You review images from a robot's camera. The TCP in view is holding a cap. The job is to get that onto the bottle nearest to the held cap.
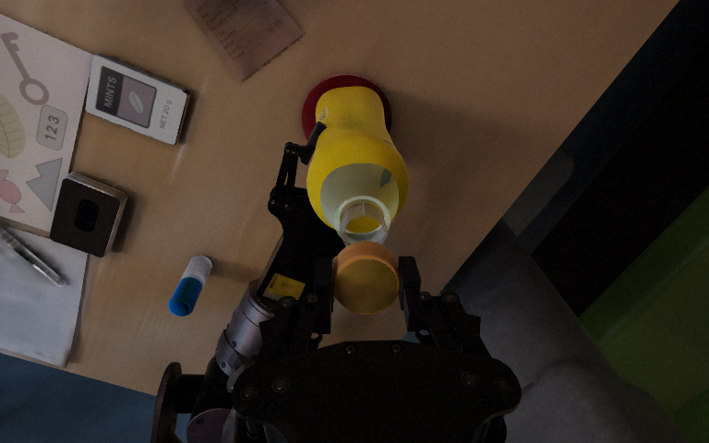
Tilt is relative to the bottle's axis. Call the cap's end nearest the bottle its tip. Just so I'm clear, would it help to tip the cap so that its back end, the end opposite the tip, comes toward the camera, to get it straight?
No

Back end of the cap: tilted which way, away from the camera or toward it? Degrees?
Toward the camera, 11°

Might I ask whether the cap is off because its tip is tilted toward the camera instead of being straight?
No

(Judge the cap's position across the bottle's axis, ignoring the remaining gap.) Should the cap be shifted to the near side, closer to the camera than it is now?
Yes

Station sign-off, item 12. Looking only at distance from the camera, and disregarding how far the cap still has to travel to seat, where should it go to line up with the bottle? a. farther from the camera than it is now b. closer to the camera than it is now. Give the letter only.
b

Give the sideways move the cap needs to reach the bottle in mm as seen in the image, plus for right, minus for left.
+2 mm

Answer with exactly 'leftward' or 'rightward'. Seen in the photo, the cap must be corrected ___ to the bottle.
rightward

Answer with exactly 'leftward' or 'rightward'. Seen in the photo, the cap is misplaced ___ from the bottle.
leftward
